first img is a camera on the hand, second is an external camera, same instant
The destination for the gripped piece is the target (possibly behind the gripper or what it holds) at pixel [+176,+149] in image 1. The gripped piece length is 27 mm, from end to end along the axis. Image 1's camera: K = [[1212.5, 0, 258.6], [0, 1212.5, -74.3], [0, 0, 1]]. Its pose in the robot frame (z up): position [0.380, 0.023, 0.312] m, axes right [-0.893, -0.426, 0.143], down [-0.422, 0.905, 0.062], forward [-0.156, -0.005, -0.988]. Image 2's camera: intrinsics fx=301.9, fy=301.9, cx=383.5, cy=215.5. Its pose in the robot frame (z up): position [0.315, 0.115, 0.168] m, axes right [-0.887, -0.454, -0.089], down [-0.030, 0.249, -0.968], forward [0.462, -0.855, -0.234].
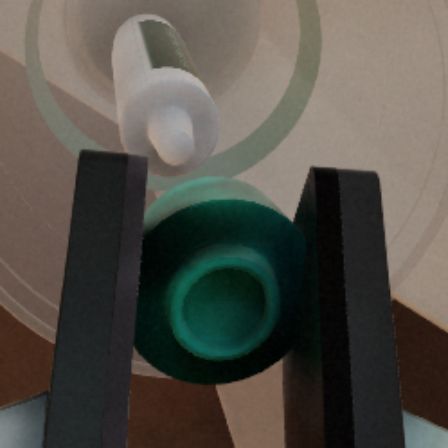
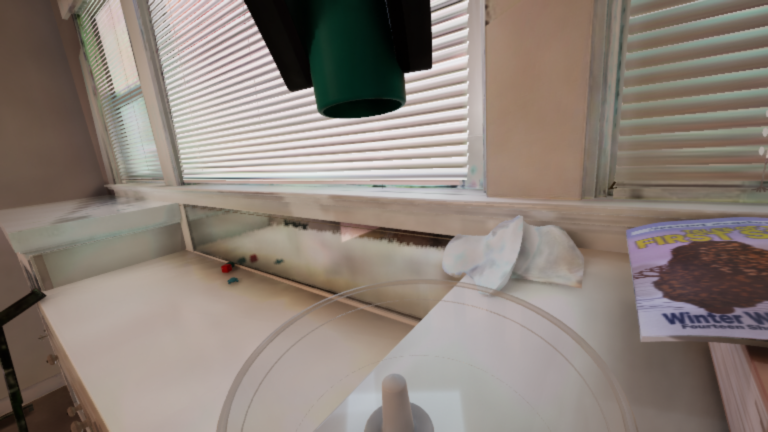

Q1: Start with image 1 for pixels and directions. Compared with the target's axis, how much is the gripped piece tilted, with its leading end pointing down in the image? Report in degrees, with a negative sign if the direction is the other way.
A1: 6.9
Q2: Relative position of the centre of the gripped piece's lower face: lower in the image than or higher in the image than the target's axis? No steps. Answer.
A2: Higher
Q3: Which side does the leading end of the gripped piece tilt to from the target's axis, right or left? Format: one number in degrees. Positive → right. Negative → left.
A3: 2.1
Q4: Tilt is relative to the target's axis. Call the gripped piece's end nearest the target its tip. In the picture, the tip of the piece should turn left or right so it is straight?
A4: left
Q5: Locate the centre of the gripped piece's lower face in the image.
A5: [207, 249]
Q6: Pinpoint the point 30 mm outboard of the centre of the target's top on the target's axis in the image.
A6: [192, 201]
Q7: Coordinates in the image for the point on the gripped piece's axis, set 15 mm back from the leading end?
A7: [216, 279]
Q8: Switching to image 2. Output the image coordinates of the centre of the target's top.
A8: [393, 377]
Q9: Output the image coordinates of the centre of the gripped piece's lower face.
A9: [363, 109]
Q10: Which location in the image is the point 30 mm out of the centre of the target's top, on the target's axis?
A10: [382, 262]
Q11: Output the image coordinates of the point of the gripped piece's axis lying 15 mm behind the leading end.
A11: [353, 33]
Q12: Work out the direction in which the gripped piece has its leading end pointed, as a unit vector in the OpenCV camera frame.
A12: [0.12, 0.99, 0.11]
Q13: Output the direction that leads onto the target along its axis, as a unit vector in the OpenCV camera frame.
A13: [0.09, 0.97, 0.23]
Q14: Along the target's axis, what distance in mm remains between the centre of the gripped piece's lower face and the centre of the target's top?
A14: 62.4 mm
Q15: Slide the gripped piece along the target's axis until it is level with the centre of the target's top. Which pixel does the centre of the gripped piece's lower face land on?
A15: [388, 366]
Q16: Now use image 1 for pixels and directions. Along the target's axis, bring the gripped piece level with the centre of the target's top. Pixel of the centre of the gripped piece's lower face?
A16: [169, 127]
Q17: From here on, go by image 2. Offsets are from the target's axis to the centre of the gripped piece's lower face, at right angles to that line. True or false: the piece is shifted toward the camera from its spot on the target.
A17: False
